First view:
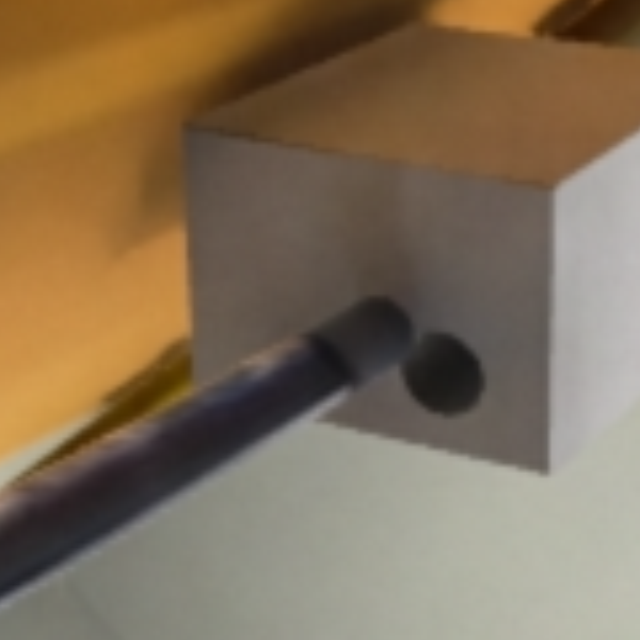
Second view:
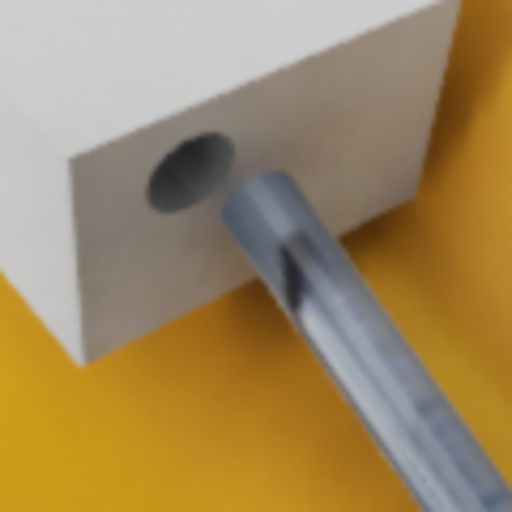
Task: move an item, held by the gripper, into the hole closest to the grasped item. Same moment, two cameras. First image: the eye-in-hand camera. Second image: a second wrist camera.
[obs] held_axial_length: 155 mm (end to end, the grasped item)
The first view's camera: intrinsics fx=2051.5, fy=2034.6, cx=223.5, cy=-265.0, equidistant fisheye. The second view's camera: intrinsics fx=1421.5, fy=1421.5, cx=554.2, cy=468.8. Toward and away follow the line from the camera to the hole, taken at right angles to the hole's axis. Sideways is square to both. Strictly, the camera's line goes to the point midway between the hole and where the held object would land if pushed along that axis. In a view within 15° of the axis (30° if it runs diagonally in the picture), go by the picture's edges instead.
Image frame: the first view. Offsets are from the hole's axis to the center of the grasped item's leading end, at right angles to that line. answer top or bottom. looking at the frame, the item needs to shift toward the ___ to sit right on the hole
bottom

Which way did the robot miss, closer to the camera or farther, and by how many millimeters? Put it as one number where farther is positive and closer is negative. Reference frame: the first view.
+1.4 mm

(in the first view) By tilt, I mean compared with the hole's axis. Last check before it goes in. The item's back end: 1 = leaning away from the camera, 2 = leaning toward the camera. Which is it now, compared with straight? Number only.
2

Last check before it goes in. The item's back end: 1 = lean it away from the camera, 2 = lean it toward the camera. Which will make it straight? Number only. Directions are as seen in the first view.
1
